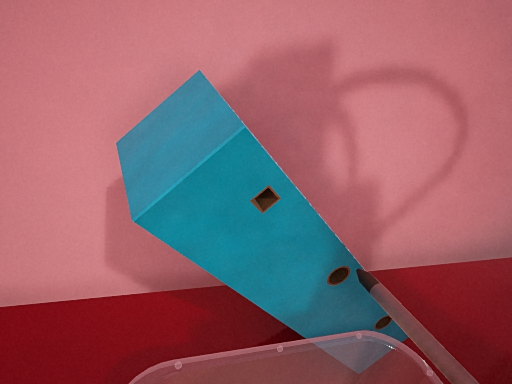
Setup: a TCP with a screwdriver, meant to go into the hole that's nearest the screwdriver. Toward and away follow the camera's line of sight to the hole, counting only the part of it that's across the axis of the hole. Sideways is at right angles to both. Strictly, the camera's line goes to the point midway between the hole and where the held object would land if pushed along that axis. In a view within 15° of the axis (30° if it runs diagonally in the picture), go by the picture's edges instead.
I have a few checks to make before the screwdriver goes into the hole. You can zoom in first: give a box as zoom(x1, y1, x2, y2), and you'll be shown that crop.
zoom(300, 190, 470, 360)
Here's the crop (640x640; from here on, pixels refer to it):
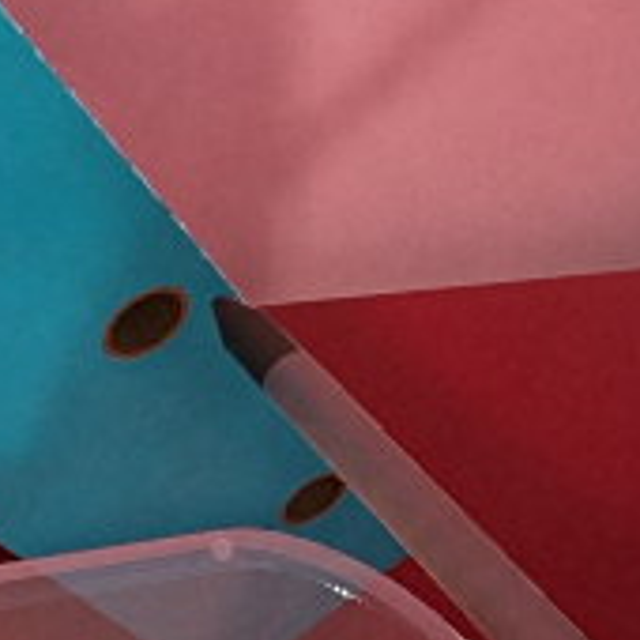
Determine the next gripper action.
Swing the screwdriver's tail end 4 deg to the left, pivoting on its leading end. Move the screwdriver 6 mm to the left and 6 mm further from the camera. Then push it straight in.
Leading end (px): [216, 300]
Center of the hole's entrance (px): [145, 323]
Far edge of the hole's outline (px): [160, 341]
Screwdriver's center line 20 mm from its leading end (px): [378, 472]
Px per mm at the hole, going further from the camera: 6.1
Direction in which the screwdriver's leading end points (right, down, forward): [-0.40, -0.49, 0.77]
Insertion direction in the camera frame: [-0.36, -0.55, 0.75]
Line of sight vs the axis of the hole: 58 deg
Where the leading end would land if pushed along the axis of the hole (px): [180, 254]
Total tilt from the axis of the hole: 4 deg
